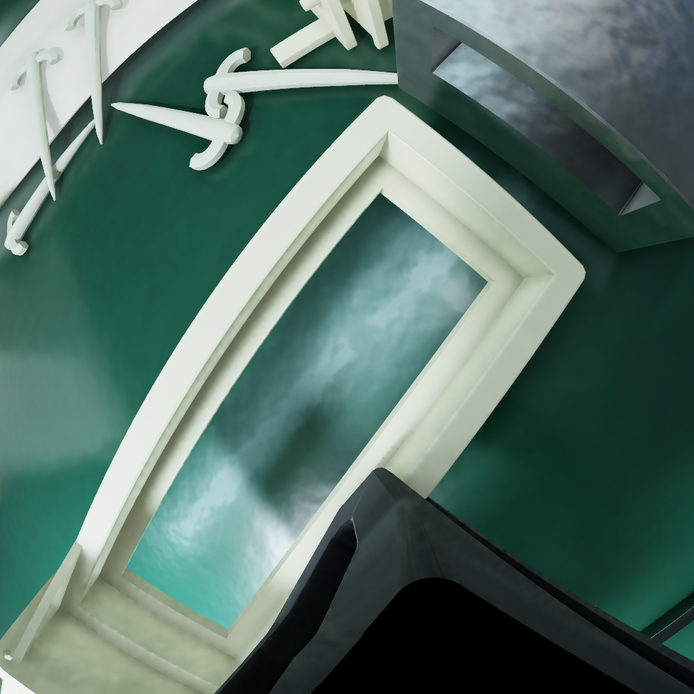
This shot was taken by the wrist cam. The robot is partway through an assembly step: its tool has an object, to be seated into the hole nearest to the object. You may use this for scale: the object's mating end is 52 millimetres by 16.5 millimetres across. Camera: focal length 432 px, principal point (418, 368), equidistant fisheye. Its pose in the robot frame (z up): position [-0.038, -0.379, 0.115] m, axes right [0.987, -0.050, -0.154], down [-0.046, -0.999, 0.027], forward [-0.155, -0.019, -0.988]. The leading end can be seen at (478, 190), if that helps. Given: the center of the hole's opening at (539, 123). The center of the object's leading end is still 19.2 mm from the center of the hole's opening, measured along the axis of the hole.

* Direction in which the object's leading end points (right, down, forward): [0.60, -0.80, 0.03]
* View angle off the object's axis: 64.7°
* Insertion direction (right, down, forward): [0.61, -0.79, -0.12]
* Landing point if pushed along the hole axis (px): (531, 126)
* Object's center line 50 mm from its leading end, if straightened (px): (328, 388)
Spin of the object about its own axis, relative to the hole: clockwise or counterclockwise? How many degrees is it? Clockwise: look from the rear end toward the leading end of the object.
Clockwise, 9.5°
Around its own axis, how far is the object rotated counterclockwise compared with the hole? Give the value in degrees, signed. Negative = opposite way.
-9.5
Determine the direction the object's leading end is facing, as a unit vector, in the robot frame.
[0.62, 0.77, -0.14]
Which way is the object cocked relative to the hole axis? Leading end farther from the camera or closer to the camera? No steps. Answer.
Farther
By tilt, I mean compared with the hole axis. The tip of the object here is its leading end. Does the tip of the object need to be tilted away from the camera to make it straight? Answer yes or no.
no
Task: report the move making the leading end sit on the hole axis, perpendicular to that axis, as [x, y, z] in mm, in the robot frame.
[1.1, -1.0, 2.9]
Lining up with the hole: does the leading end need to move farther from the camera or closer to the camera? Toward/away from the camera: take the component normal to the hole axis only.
Closer
